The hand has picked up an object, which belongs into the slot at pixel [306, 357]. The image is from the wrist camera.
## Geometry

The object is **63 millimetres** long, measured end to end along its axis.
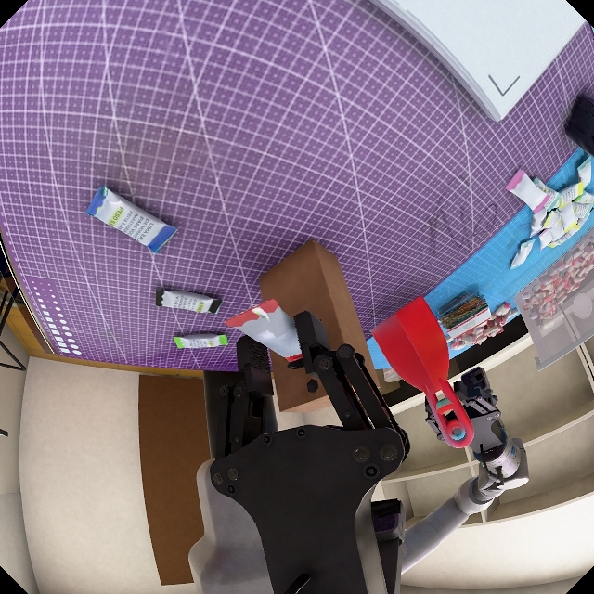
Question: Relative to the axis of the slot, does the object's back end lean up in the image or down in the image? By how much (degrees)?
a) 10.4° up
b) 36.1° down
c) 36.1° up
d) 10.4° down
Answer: a

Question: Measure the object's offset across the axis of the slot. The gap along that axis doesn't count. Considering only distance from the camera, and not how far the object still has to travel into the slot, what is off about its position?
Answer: It is too close to the camera

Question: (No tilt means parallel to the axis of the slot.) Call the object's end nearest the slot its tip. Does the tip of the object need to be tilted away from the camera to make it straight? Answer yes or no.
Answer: no
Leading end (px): (308, 355)
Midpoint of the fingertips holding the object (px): (278, 327)
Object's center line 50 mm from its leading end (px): (262, 322)
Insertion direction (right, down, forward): [0.64, 0.32, 0.70]
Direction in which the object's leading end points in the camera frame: [0.47, 0.47, 0.75]
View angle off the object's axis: 32.1°
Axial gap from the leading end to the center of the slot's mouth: 8 mm
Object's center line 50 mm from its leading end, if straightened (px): (246, 337)
